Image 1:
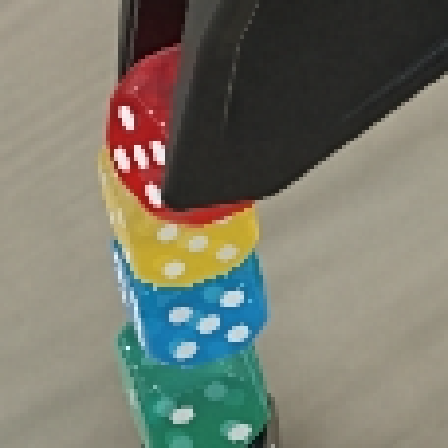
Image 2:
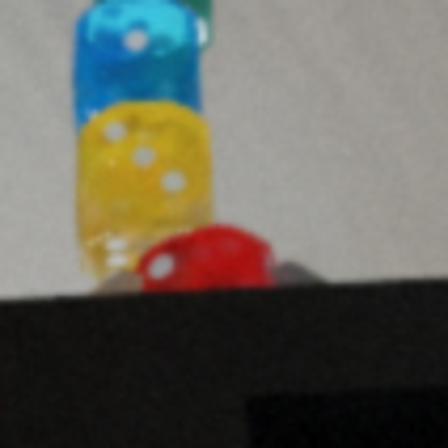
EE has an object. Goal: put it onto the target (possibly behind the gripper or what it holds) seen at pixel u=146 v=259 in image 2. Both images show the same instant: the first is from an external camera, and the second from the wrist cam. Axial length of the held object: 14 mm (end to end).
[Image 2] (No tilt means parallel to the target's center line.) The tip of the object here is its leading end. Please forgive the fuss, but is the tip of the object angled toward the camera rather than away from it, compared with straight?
No

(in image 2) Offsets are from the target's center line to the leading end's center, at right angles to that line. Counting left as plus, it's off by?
-6 mm

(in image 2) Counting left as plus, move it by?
6 mm
